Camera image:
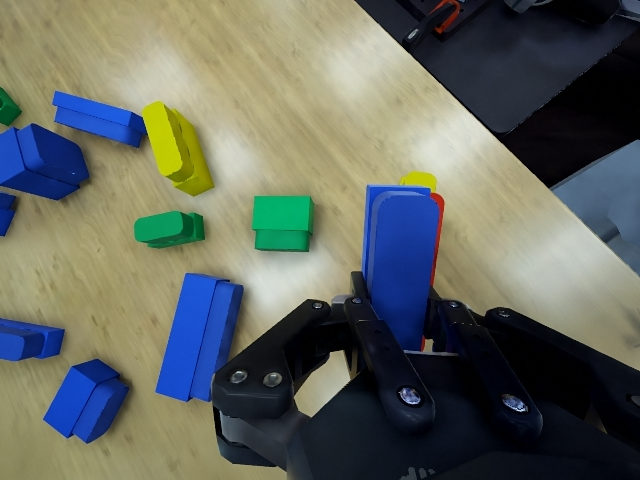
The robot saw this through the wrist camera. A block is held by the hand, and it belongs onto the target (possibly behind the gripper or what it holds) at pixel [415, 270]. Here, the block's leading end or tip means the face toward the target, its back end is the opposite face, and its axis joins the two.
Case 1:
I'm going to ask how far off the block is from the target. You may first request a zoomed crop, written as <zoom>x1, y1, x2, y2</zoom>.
<zoom>240, 140, 580, 480</zoom>
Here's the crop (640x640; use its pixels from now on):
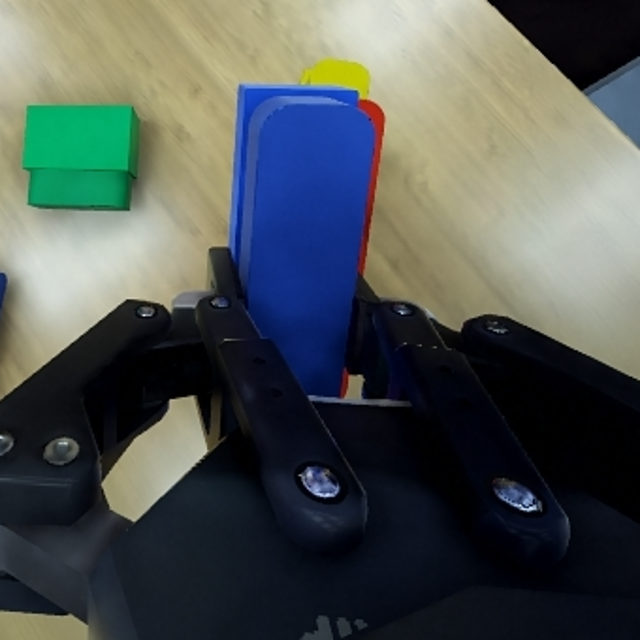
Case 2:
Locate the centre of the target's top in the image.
[330, 245]
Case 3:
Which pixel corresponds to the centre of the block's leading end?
[272, 271]
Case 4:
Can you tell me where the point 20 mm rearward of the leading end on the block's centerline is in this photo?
[283, 299]
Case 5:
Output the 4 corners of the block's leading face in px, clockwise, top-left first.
[238, 83], [340, 85], [300, 427], [217, 422]
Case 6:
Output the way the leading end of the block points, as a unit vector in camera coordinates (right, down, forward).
[0.07, -0.27, 0.96]
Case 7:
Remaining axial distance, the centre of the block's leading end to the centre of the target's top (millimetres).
Can't tell exactly when looking along the axis: roughly 16 to 38 mm. A look from the side would settle it.
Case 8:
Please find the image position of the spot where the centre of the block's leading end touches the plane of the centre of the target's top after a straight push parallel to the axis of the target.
[265, 270]
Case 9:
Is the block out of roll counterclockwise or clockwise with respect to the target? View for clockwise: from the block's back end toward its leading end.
Counterclockwise
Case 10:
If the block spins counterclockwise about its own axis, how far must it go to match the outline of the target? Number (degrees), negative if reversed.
-7.6
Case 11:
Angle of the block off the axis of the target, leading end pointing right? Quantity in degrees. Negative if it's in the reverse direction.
-3.3
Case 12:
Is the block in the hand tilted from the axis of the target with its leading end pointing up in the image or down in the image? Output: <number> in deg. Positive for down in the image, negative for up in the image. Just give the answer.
-23.9
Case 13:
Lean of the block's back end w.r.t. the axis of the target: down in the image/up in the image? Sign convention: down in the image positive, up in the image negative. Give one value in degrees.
23.9
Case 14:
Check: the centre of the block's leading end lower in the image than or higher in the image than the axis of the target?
Lower
